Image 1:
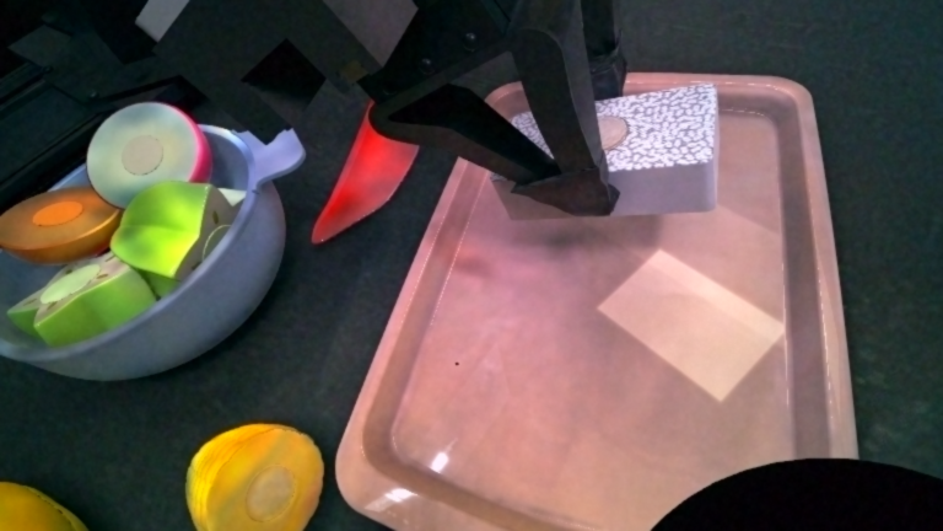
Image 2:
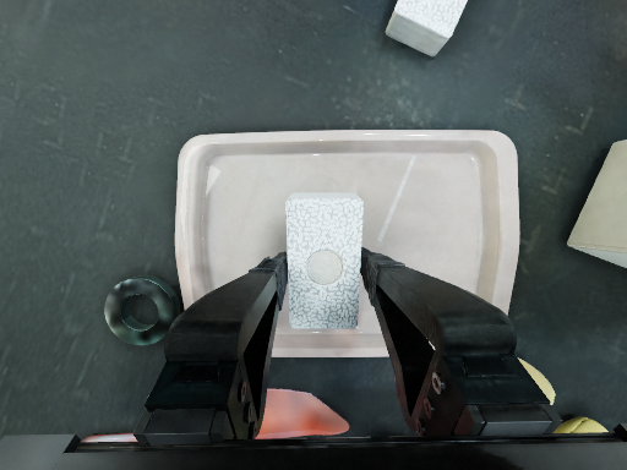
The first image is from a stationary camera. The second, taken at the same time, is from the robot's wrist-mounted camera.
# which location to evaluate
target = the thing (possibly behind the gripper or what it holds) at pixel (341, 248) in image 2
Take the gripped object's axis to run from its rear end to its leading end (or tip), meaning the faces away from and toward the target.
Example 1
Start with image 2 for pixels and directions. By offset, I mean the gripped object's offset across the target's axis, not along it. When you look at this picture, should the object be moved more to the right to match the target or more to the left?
right
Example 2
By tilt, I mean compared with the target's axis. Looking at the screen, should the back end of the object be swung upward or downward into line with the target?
upward
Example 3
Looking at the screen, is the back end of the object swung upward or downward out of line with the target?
downward
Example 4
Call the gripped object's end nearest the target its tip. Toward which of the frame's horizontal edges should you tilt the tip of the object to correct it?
Toward the bottom edge
